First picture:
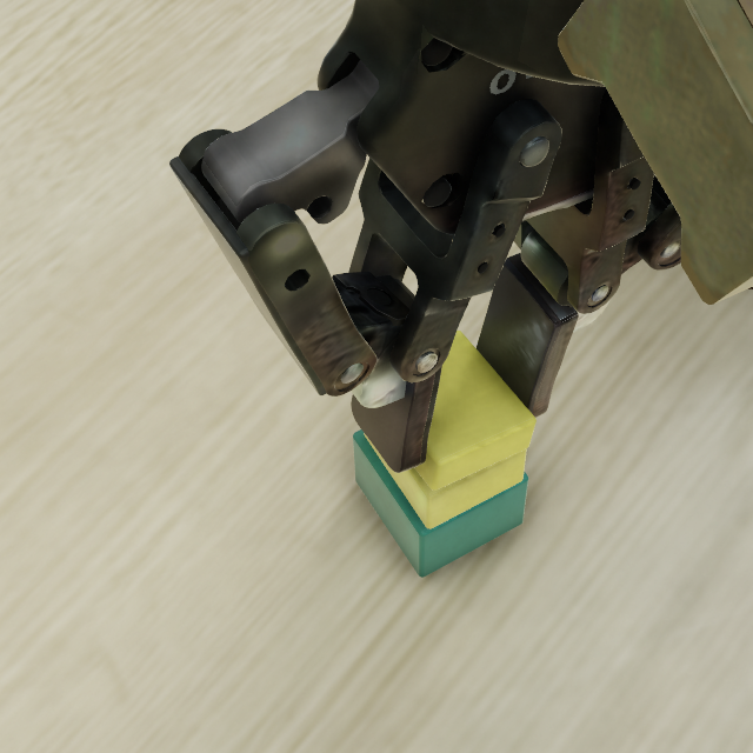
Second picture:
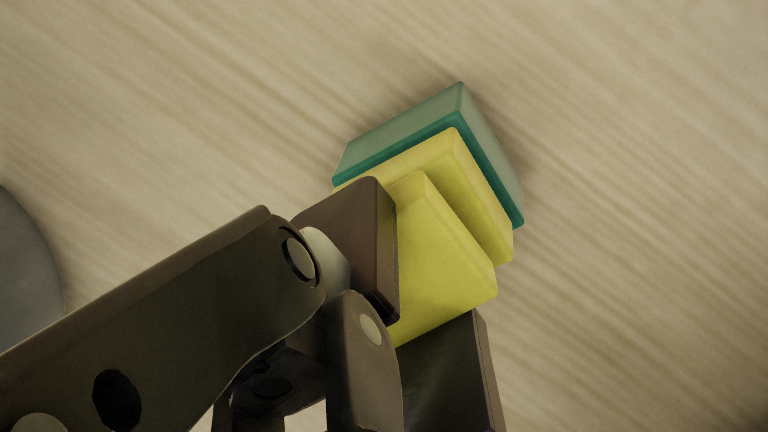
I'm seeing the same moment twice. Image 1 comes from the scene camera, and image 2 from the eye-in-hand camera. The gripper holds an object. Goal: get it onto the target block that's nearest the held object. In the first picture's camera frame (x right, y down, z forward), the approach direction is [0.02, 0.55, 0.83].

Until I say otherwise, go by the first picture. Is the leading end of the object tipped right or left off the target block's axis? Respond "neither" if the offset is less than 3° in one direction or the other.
left
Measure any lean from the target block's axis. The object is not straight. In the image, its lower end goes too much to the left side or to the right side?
left
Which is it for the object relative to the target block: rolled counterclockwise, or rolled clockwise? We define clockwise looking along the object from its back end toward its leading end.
counterclockwise
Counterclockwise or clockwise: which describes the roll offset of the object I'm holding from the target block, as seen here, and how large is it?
Counterclockwise, 2°.
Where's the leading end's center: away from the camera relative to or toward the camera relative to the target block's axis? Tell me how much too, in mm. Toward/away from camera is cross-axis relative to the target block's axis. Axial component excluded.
4.6 mm toward
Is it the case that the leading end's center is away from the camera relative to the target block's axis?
no
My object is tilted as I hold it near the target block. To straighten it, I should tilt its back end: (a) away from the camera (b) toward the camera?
b
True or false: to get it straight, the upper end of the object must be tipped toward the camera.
True
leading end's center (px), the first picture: (443, 423)
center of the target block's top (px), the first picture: (443, 422)
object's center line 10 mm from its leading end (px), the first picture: (449, 395)
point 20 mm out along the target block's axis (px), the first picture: (445, 376)
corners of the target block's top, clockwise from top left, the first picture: (360, 398), (458, 349), (529, 446), (428, 498)
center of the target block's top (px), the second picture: (416, 240)
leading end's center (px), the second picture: (391, 253)
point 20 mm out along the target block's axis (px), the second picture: (407, 290)
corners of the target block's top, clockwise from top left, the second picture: (317, 220), (451, 151), (516, 260), (385, 319)
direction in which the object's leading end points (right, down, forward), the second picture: [-0.01, -0.55, 0.83]
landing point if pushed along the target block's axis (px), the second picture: (395, 238)
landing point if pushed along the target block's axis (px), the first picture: (442, 438)
